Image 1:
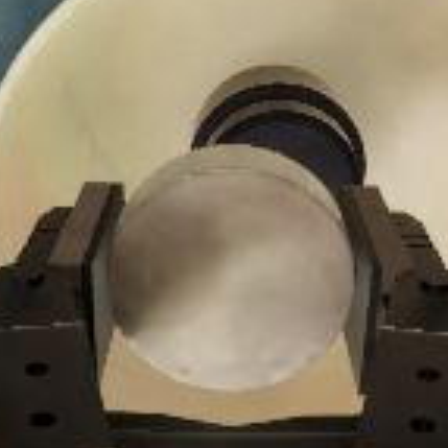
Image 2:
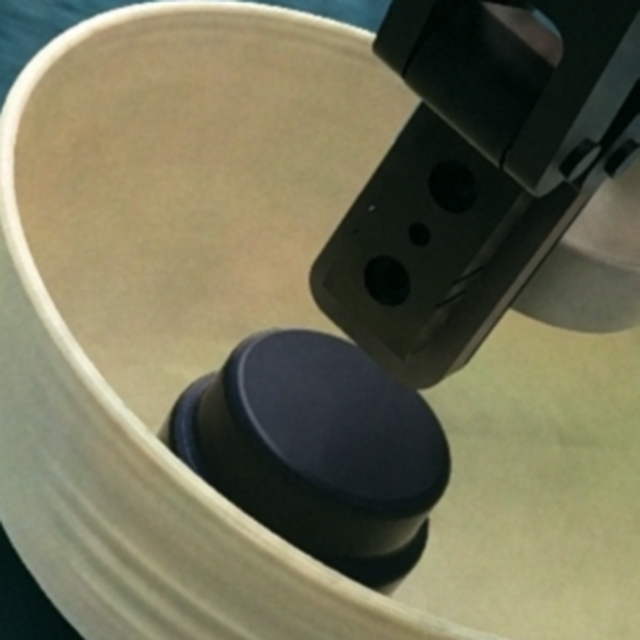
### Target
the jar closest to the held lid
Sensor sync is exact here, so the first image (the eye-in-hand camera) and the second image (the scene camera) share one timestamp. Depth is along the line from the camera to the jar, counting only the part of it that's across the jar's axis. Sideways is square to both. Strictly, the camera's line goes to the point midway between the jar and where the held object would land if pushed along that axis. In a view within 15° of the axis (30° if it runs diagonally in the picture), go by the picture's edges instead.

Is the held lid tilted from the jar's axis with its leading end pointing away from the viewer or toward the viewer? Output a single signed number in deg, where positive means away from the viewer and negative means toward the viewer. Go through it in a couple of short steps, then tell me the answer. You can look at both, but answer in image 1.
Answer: Leading end at [230, 254]
10 mm back along its center line: [231, 281]
If it were straight, that would be at [231, 282]
The difference has a component of 0.9 px toward the viewer
At about 5.47 px/mm, that's 0.9 / 5.47 = 0.2 mm
Its tail end leans asin(0.2 / 10) = 1° that way, so its leading end points away from the viewer
Final answer: 1
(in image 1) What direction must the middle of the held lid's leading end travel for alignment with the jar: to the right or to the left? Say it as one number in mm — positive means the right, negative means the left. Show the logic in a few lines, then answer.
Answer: Leading end at [230, 254], jar at [280, 192]
Gap along the axis ≈ 34.2 mm
Pushed straight on, it lands at [230, 181]
Its miss has a component of 49.7 px to the left
Scale that way ≈ 4.81 px/mm
Offset = 49.7 / 4.81 = 10.3 mm
Final answer: 10.3
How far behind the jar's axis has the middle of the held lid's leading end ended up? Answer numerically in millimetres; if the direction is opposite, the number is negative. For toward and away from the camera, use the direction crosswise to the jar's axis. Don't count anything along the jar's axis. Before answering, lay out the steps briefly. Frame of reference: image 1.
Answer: Image 1: leading end at [230, 254], jar at [280, 192]
Image 2: leading end at [523, 223], jar at [344, 412]
Let g be the gap along the axis, d the offset away from image 1's camera, and s the offset to the right in image 1
s ≈ -10.3 mm
In image 1 it looks 9.2 mm out along the axis: 0.38 g + 0.92 d + 0.07 s = 9.2
In image 2 it looks 33.4 mm out along the axis: 0.81 g + 0.08 d - 0.58 s = 33.4
Solving: g = 34.2 mm, d = -3.3 mm
Final answer: -3.3
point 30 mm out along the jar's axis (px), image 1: [290, 256]
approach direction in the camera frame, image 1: [0.05, -0.29, 0.96]
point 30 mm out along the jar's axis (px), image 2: [453, 257]
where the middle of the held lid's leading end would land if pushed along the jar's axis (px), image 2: [397, 399]
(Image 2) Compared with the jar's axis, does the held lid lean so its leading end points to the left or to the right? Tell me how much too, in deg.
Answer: 1 degree left
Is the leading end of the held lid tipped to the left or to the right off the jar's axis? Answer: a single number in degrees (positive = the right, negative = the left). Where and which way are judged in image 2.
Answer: -1
